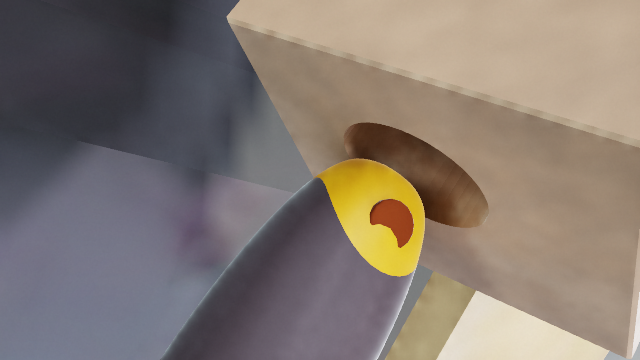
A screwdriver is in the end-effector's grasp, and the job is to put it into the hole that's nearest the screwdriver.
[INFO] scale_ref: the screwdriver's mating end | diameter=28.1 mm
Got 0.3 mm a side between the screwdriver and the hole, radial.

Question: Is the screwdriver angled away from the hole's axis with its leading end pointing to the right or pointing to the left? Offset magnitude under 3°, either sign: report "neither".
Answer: neither
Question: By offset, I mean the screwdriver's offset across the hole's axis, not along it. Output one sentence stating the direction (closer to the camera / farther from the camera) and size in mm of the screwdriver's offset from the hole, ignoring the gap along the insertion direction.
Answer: The screwdriver is 5.2 mm farther from the camera.
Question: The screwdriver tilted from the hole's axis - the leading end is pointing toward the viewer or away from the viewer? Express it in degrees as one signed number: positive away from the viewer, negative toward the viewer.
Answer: -1
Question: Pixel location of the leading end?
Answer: [390, 178]
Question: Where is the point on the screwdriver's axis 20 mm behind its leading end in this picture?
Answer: [330, 268]
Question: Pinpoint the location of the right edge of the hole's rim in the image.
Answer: [484, 223]
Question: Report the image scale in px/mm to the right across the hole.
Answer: 5.8
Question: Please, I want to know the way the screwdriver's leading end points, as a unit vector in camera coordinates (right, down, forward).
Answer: [0.54, -0.78, 0.32]
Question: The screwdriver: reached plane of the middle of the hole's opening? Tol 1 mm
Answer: yes
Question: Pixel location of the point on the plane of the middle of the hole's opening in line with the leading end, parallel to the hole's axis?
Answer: [391, 176]
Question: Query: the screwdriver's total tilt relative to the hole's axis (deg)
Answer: 1
